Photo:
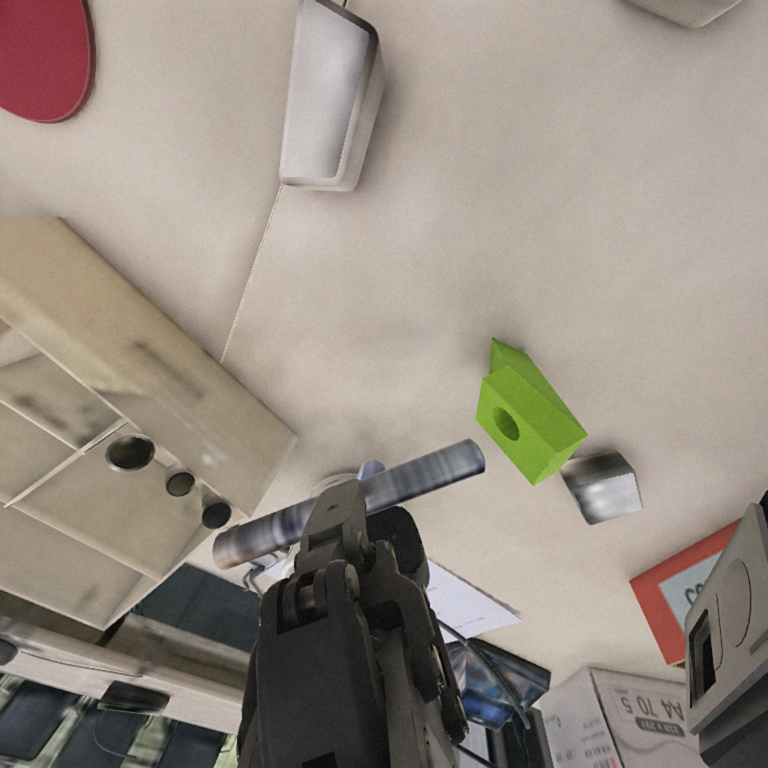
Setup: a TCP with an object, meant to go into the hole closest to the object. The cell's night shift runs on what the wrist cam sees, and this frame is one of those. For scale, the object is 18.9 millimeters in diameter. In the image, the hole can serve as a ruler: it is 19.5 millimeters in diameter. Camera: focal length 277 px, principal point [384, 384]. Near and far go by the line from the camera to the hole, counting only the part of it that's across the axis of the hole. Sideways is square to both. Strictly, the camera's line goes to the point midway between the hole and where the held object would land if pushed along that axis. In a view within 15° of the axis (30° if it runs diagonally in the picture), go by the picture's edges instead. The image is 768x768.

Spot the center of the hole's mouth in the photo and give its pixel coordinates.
[505, 423]
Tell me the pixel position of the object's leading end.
[478, 453]
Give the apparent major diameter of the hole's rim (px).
40 px
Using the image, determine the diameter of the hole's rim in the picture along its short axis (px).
17 px
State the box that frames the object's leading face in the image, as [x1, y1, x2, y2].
[470, 437, 487, 469]
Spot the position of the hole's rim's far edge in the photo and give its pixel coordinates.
[498, 427]
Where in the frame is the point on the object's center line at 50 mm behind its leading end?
[391, 487]
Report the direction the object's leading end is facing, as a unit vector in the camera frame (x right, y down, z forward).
[0.94, -0.34, 0.04]
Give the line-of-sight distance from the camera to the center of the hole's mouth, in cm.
15.8 cm
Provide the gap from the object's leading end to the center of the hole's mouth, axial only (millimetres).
17.4 mm
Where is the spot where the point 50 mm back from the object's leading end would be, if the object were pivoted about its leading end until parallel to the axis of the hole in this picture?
[396, 499]
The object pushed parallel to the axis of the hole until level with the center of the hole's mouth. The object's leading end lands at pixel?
[505, 438]
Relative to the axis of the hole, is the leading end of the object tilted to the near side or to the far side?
near side
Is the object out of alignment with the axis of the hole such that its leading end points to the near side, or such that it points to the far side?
near side
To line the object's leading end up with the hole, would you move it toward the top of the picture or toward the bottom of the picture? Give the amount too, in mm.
up, 6.7 mm
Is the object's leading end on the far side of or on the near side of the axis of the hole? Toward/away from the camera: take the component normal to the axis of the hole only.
far side
